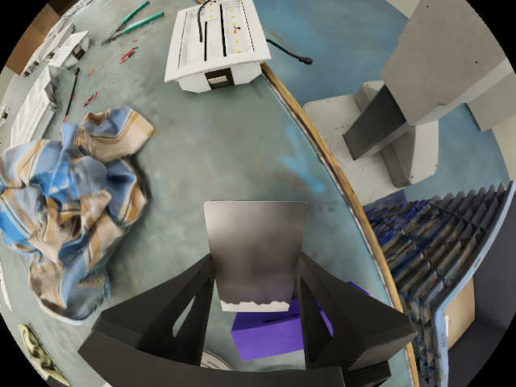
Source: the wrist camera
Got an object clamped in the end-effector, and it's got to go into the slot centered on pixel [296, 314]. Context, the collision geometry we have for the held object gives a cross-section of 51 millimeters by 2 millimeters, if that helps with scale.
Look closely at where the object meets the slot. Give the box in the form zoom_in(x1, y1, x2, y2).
zoom_in(190, 160, 390, 360)
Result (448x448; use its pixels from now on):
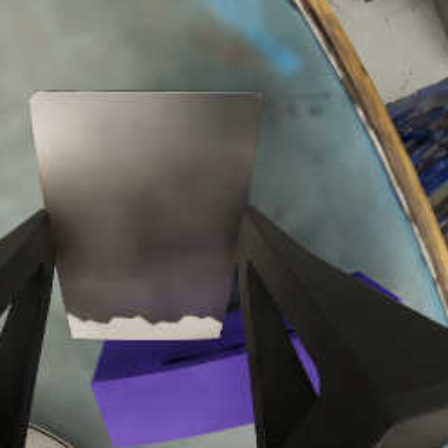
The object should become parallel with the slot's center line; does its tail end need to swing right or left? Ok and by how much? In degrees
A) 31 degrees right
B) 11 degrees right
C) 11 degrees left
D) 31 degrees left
C
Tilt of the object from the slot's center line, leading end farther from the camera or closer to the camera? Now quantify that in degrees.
farther, 33 degrees
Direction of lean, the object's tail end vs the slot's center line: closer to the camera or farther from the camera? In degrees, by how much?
closer, 33 degrees
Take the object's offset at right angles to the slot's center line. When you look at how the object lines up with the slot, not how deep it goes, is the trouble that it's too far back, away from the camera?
Yes
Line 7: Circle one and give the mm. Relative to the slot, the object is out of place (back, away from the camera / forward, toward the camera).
Back, away from the camera, 5 mm
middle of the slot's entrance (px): [238, 346]
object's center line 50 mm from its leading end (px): [145, 239]
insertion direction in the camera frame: [0.24, 0.96, -0.14]
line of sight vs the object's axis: 32 degrees
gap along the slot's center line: 10 mm
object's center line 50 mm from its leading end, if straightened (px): [108, 202]
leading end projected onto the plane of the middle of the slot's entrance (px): [152, 361]
